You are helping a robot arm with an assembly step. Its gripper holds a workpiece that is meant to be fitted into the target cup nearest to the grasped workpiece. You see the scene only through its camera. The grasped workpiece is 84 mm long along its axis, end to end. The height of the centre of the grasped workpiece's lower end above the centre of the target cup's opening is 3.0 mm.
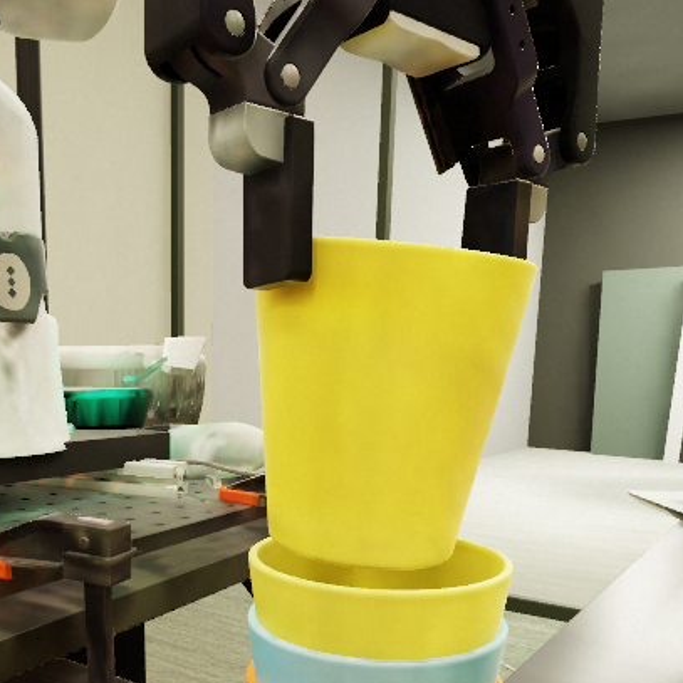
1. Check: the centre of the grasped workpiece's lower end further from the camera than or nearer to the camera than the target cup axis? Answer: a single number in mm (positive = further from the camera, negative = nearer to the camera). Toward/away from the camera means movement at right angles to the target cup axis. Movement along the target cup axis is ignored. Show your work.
Leading end at (359, 543), target cup at (379, 554)
Gap along the axis ≈ 3.0 mm
Pushed straight in, it lands at (359, 552)
Its miss has a component of 0.7 px further from the camera
Scale that way ≈ 0.8 px/mm
Offset = 0.7 / 0.8 = 0.9 mm
So: 0.9

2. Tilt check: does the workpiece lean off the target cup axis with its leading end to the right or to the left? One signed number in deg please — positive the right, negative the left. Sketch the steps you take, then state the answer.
Leading end at (359, 543)
50 mm back along its center line: (378, 377)
If it were straight, that would be at (366, 376)
The difference has a component of 12.3 px to the right
At about 3.46 px/mm, that's 12.3 / 3.46 = 3.6 mm
Its back end leans asin(3.6 / 50) = 4° that way, so its leading end points to the left
So: -4

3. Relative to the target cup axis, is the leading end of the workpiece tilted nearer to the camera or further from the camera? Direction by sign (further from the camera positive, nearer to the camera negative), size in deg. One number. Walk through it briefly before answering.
If it were straight, the workpiece would be seen about 77° from end-on
It's seen about 75° from end-on
Its back end leans 77 - 75 = 2° nearer to the camera, so its leading end points further from the camera
So: 2

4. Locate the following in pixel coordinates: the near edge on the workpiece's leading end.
(356, 570)

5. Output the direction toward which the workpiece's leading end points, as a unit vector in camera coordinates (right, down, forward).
[-0.10, 0.97, 0.23]

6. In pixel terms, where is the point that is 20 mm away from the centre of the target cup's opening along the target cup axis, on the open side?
(382, 489)

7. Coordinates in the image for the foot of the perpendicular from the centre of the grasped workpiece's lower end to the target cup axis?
(379, 544)
